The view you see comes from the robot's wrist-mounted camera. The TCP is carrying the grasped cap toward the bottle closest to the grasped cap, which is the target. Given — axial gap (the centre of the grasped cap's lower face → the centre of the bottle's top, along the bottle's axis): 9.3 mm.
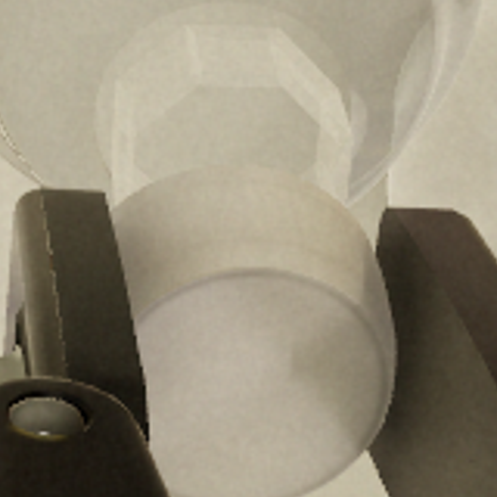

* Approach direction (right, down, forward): [0.01, -0.39, 0.92]
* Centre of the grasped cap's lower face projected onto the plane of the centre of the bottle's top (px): [213, 244]
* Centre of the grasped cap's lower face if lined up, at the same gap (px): [243, 230]
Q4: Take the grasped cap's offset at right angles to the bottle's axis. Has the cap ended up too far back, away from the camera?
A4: Yes
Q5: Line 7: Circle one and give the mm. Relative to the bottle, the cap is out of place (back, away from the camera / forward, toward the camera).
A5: Back, away from the camera, 7.0 mm
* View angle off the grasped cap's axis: 35°
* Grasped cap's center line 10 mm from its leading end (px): [239, 370]
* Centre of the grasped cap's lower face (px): [222, 301]
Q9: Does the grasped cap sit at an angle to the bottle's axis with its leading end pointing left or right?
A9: Left
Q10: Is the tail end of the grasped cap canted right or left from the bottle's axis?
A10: Right
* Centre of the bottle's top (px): [233, 175]
